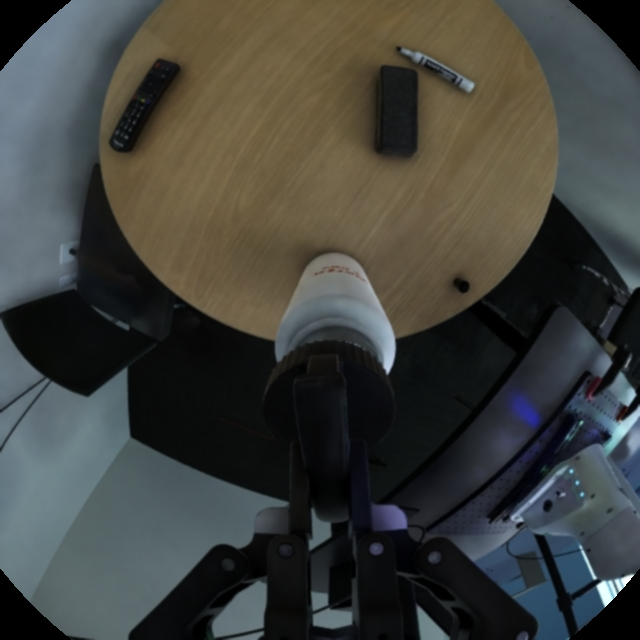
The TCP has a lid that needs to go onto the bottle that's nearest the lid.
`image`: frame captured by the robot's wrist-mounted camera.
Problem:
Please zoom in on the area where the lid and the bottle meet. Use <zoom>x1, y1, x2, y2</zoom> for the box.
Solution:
<zoom>200, 240, 510, 550</zoom>
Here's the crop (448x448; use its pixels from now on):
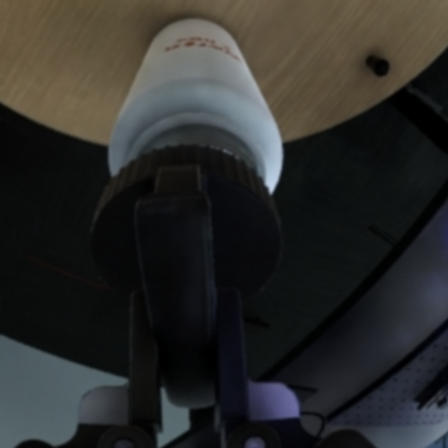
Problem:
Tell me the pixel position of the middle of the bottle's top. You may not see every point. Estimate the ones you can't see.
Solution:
(196, 201)
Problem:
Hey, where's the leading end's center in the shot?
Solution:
(186, 222)
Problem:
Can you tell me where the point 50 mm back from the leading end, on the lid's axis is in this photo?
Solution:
(187, 321)
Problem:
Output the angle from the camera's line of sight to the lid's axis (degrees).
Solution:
37 deg
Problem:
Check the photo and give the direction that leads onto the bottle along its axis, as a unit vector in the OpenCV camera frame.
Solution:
[0.04, -0.38, 0.93]
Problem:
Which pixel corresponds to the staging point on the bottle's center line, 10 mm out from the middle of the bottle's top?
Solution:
(196, 215)
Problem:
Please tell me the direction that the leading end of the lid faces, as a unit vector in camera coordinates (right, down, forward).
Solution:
[0.03, -0.36, 0.93]
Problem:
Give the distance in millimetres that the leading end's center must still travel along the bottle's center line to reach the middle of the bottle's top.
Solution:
19.6 mm
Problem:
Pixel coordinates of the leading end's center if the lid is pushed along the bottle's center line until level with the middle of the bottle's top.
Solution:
(187, 195)
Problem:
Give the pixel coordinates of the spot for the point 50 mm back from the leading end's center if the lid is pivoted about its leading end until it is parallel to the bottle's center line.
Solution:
(184, 322)
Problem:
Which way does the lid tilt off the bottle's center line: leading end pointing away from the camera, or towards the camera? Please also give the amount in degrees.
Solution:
away, 1 deg
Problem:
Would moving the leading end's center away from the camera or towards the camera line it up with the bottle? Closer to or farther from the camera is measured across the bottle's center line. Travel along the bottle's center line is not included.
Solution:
away
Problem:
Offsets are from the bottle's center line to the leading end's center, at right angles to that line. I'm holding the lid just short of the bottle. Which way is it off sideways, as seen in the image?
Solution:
Left.
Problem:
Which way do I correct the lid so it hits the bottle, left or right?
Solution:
right
